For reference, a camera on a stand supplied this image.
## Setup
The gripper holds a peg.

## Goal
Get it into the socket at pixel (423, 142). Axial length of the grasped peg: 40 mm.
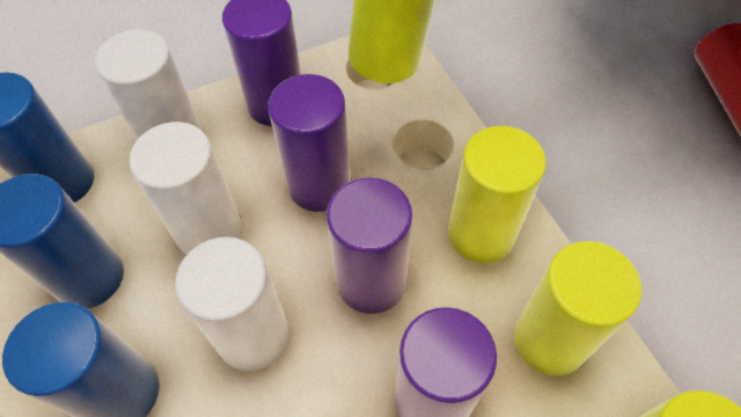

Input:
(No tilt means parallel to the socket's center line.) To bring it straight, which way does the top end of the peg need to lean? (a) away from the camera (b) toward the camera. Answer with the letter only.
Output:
b
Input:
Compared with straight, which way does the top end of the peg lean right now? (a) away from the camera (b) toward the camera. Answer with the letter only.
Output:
a
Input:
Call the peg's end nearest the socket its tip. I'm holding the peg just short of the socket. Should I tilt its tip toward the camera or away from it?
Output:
Away from the camera.
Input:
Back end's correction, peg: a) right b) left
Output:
b
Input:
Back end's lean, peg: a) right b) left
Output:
a
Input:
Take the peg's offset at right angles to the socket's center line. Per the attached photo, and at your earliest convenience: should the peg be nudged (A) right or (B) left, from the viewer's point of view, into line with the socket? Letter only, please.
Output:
A
